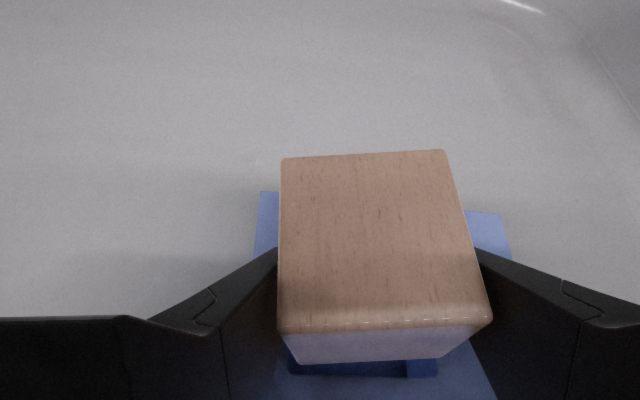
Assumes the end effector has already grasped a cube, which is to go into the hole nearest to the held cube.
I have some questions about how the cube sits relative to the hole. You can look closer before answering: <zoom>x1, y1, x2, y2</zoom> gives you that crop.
<zoom>200, 110, 490, 400</zoom>
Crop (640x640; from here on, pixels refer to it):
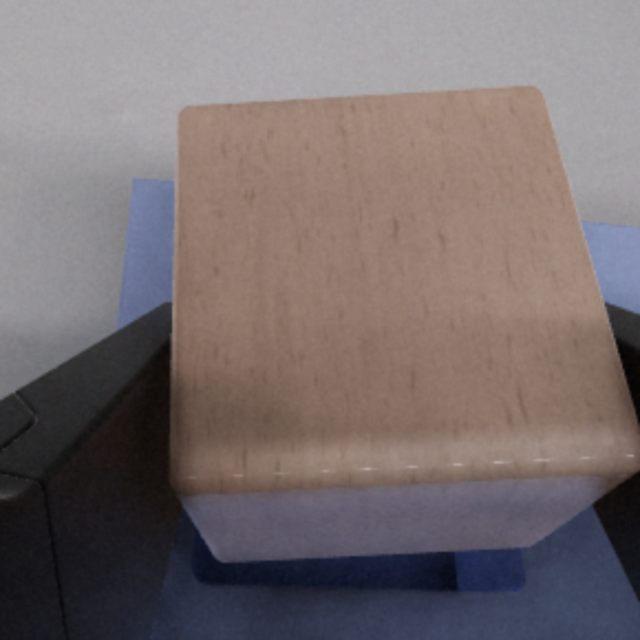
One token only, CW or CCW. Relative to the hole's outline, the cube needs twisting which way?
CW
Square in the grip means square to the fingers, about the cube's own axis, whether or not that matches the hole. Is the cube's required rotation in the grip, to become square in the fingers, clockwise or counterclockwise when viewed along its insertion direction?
Clockwise
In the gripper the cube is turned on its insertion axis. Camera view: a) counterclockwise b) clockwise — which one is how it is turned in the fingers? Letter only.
a
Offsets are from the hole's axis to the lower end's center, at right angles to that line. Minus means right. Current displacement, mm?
1.5 mm
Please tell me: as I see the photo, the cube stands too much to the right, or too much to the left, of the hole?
Too much to the left
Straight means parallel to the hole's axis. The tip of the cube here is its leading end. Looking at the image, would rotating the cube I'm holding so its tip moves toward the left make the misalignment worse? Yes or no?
No
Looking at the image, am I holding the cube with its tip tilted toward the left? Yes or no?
No
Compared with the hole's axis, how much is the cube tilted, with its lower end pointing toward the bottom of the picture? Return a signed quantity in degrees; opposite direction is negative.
1
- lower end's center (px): (358, 394)
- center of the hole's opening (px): (356, 412)
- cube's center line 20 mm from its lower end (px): (366, 345)
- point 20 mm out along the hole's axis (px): (393, 371)
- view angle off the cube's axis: 19 deg
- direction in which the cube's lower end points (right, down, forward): [0.04, 0.53, 0.85]
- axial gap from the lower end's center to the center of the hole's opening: 6.9 mm
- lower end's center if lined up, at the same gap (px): (367, 399)
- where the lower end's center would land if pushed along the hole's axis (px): (346, 407)
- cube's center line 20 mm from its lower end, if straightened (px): (398, 349)
